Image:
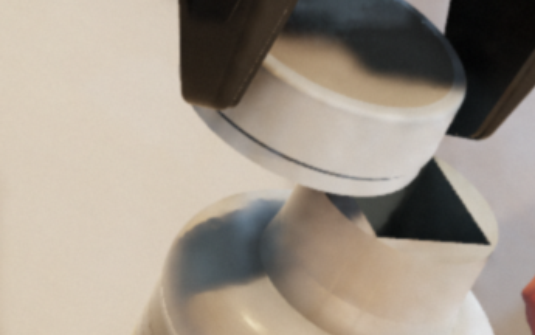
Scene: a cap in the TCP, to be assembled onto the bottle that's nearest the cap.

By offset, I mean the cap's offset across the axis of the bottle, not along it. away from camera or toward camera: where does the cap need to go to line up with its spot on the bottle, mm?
away from camera, 7.3 mm

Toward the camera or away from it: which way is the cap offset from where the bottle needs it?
Toward

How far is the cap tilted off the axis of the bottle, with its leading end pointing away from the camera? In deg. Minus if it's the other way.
1

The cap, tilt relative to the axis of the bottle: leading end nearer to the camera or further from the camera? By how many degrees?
1° further
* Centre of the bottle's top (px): (406, 194)
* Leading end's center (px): (302, 109)
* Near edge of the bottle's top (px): (383, 244)
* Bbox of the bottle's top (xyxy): [311, 130, 498, 263]
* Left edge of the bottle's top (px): (314, 145)
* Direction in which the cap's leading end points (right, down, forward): [-0.41, 0.78, 0.47]
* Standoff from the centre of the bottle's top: 8.5 mm
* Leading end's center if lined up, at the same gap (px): (430, 151)
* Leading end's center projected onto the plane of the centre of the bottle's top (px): (279, 154)
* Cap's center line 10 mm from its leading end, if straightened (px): (331, 53)
